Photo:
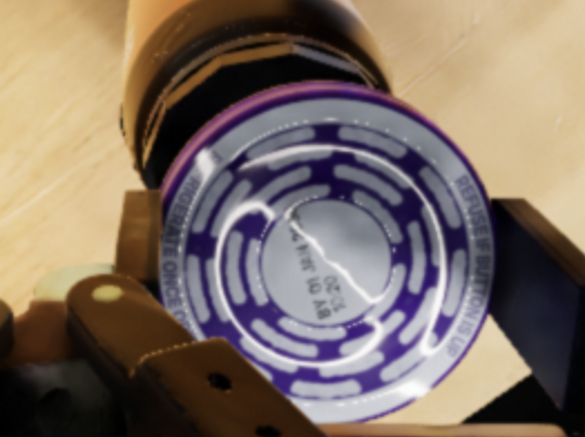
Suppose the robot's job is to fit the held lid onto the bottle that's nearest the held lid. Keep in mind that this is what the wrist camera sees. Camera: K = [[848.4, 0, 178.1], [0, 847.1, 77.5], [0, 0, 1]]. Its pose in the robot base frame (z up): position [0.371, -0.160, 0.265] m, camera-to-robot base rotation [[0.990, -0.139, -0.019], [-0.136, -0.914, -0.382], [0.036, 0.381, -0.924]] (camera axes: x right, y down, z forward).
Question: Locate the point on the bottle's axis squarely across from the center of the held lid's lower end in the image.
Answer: (296, 243)

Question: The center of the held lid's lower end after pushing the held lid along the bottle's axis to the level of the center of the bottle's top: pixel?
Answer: (296, 182)

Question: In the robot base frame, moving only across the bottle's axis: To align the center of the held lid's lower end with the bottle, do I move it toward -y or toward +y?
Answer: +y

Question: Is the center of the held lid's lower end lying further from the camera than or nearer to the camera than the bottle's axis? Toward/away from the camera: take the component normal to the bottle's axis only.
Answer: further

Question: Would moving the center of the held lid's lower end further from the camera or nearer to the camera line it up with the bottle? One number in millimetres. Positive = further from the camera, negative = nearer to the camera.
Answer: -3

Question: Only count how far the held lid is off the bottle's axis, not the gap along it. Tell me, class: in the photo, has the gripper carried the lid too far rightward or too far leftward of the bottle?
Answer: It has carried it too far rightward.

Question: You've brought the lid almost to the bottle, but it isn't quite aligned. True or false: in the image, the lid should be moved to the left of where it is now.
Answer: True

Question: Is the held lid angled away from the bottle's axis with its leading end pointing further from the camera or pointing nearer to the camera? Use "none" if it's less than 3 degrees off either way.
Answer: further

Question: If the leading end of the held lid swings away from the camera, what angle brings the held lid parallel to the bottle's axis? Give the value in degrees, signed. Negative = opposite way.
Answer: -15

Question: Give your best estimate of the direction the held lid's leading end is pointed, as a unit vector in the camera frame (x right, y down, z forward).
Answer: [-0.02, -0.12, 0.99]

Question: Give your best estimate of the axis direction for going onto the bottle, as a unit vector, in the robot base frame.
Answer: [0.00, 0.00, -1.00]

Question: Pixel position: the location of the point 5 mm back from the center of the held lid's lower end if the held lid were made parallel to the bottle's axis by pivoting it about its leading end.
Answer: (323, 264)

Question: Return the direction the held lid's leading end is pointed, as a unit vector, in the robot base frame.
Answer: [-0.02, -0.27, -0.96]

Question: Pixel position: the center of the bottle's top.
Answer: (277, 177)

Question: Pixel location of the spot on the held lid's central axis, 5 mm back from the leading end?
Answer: (322, 257)

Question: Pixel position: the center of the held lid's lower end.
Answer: (318, 249)
